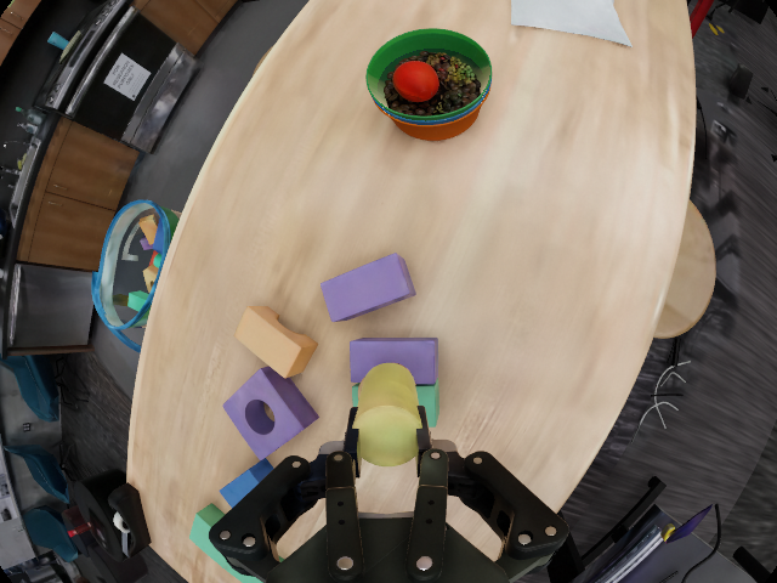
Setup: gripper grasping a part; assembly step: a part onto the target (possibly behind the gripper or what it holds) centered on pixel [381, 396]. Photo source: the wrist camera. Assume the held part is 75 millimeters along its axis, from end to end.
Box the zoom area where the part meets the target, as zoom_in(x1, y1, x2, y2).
zoom_in(300, 300, 470, 470)
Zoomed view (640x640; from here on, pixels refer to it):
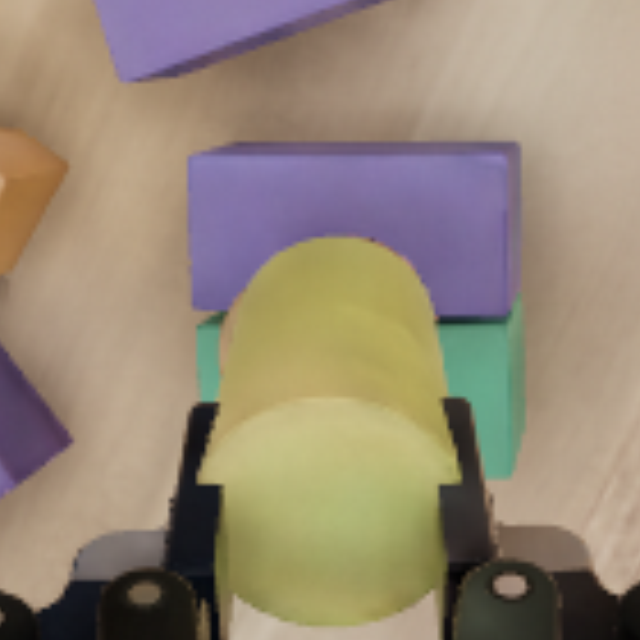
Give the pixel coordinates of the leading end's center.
x=335, y=327
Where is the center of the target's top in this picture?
x=306, y=361
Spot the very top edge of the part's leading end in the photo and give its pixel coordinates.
x=335, y=234
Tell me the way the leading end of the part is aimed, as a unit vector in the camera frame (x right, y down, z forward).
[0.01, -0.09, 1.00]
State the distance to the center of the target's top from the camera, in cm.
25.3 cm
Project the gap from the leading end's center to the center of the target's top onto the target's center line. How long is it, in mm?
Hard to tell at this size: roughly 0 to 26 mm. A closer look would help.
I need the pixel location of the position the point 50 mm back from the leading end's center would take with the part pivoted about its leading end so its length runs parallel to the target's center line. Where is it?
x=263, y=400
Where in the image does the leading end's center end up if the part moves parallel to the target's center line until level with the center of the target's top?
x=343, y=319
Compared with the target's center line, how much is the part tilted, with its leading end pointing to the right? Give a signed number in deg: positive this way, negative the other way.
-12
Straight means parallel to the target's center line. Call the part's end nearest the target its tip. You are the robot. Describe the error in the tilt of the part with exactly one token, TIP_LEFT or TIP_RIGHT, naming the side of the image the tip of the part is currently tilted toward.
TIP_LEFT
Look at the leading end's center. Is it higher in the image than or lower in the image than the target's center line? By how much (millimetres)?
higher, 9 mm
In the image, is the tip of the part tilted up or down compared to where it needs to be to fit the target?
up
